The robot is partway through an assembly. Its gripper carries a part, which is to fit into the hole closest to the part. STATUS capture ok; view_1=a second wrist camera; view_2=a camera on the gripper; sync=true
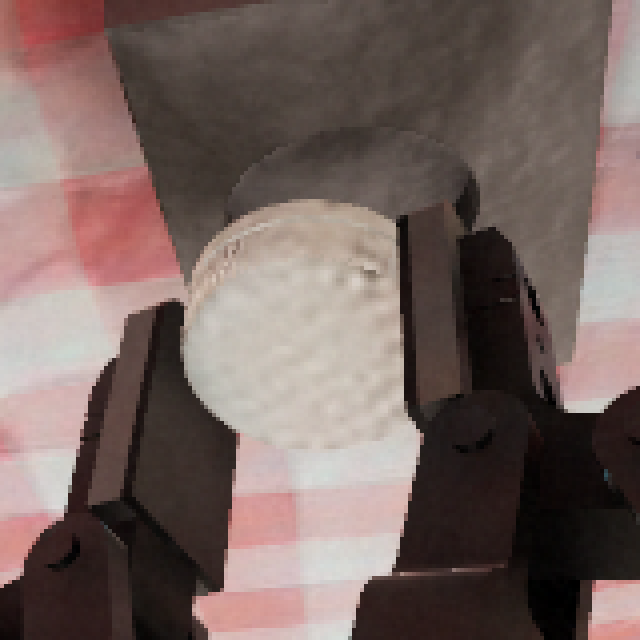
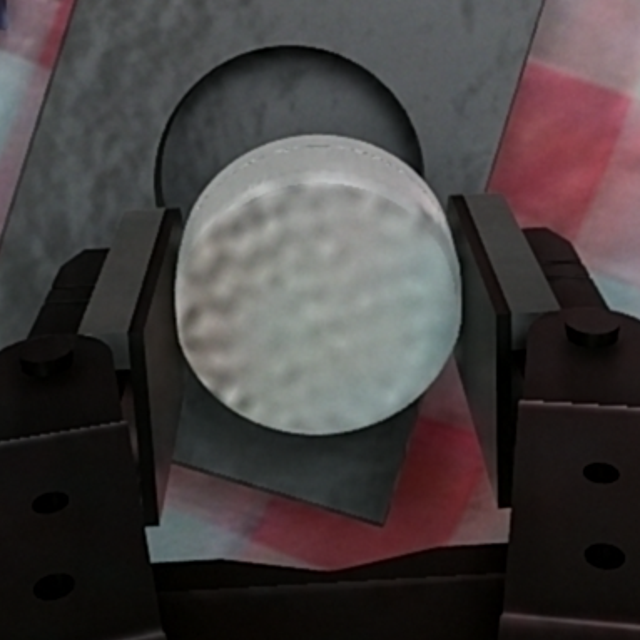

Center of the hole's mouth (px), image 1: x=352, y=216
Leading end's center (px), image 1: x=317, y=301
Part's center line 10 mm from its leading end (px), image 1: x=314, y=349
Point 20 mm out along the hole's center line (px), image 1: x=367, y=322
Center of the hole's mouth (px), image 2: x=289, y=180
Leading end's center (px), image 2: x=317, y=262
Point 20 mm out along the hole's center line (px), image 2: x=284, y=195
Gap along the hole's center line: 20.1 mm
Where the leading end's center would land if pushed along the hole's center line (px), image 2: x=318, y=239
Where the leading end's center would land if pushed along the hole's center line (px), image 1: x=304, y=193
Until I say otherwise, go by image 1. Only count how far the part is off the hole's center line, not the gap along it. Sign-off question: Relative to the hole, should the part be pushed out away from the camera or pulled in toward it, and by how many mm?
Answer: Out away from the camera, 7.0 mm
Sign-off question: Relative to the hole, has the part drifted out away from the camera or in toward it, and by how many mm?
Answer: In toward the camera, 7.0 mm
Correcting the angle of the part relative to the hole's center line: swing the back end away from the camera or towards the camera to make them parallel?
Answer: Away
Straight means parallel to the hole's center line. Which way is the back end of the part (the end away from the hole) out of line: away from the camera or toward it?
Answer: Toward it
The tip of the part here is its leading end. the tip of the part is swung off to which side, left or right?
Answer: right
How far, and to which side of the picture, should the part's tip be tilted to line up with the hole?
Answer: 6° to the left
